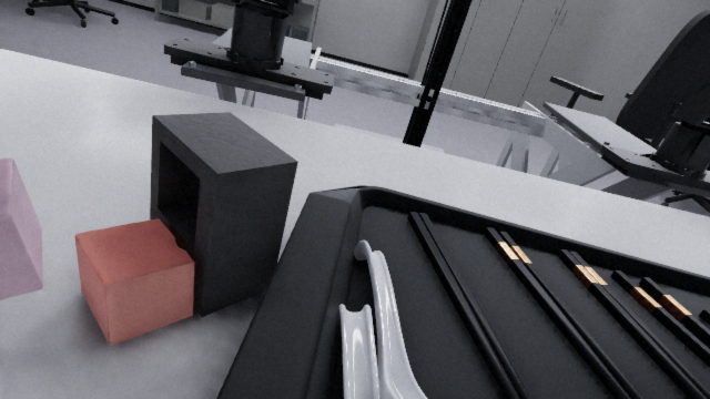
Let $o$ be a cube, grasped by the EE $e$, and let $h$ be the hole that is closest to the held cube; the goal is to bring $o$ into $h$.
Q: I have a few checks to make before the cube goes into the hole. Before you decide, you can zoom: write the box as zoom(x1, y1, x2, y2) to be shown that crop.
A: zoom(0, 20, 360, 380)
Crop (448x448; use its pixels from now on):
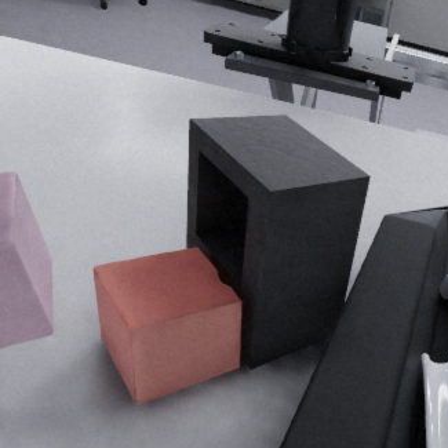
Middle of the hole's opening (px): (219, 217)
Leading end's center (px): (36, 251)
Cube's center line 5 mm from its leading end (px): (13, 255)
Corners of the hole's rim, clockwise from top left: (198, 149), (248, 197), (241, 287), (195, 234)
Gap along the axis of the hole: 0.0526 m
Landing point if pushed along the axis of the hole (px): (220, 218)
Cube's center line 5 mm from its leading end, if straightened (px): (13, 255)

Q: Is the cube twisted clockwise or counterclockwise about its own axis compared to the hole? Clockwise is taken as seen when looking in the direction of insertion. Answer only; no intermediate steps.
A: Clockwise

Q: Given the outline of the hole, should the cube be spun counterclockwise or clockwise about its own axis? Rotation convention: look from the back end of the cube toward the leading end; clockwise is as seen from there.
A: Counterclockwise

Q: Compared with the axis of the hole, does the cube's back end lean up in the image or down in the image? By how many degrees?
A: 1° down

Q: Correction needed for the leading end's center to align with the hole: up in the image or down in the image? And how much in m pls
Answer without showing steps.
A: 0.0003 m up

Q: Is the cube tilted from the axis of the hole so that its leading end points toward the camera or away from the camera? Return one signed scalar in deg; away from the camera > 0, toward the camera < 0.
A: -16

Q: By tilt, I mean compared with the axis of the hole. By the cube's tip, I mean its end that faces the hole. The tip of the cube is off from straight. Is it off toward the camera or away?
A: toward
